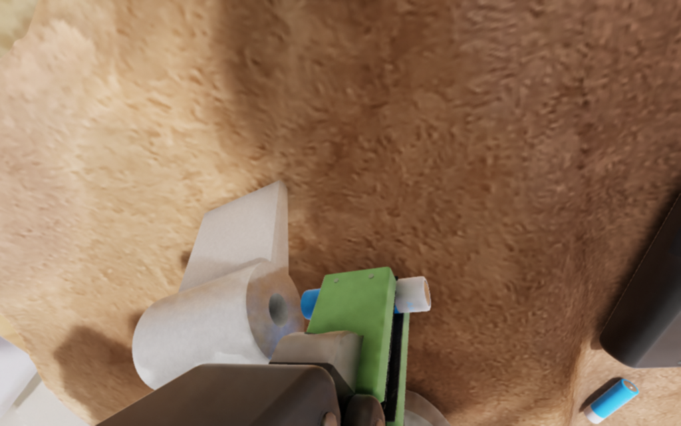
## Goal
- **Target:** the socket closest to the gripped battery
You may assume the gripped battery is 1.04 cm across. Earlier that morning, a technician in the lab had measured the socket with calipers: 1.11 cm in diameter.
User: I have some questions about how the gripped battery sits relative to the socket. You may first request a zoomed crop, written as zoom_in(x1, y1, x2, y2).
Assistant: zoom_in(260, 250, 360, 350)
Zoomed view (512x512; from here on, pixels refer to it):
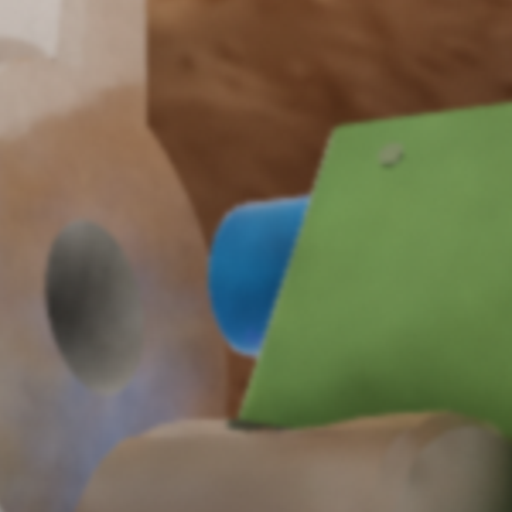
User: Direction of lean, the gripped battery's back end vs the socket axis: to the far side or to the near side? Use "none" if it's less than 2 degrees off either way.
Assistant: near side
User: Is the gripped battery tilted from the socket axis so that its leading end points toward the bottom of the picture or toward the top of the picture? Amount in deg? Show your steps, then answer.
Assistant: Leading end at (232, 280)
10 mm back along its center line: (355, 268)
If it were straight, that would be at (356, 243)
The difference has a component of 23.8 px toward the bottom of the picture
At about 14.95 px/mm, that's 23.8 / 14.95 = 1.6 mm
Its back end leans asin(1.6 / 10) = 9° that way, so its leading end points toward the top of the picture
Final answer: up, 9 degrees
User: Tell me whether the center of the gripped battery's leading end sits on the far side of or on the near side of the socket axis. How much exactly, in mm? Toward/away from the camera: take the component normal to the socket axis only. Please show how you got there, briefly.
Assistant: Leading end at (232, 280), socket at (96, 305)
Gap along the axis ≈ 3.7 mm
Pushed straight in, it lands at (188, 294)
Its miss has a component of 91.5 px to the far side
Scale that way ≈ 7.6 px/mm
Offset = 91.5 / 7.6 = 12.0 mm
Final answer: far side, 12.0 mm
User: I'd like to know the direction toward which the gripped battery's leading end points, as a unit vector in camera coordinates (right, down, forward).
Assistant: [-0.89, 0.21, 0.40]
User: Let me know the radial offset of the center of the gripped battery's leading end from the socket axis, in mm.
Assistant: 12.1 mm
